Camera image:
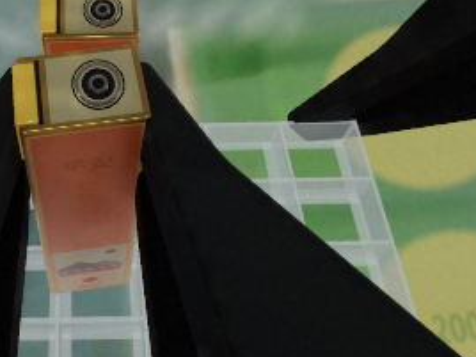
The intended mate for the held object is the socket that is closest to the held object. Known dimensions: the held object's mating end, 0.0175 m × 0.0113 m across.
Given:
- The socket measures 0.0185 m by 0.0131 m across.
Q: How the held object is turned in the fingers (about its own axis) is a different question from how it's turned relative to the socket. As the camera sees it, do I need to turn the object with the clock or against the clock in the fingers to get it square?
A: with
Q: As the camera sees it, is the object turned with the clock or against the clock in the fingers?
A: against
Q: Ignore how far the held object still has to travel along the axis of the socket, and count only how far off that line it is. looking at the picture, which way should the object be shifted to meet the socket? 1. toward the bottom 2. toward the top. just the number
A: 1
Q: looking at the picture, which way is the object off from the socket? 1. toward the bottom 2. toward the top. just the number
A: 2
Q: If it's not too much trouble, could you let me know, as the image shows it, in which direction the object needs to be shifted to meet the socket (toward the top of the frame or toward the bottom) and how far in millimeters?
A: Toward the bottom of the frame, 3 mm
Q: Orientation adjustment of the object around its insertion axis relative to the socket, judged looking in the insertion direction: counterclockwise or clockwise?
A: clockwise
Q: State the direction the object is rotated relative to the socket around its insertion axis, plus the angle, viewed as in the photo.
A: counterclockwise, 7°
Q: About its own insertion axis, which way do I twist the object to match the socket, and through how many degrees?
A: Clockwise, through 7 degrees.
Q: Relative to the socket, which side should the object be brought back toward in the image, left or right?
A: Right
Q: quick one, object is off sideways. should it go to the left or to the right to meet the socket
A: to the right
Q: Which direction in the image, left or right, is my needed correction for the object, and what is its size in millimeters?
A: Right, 3 mm
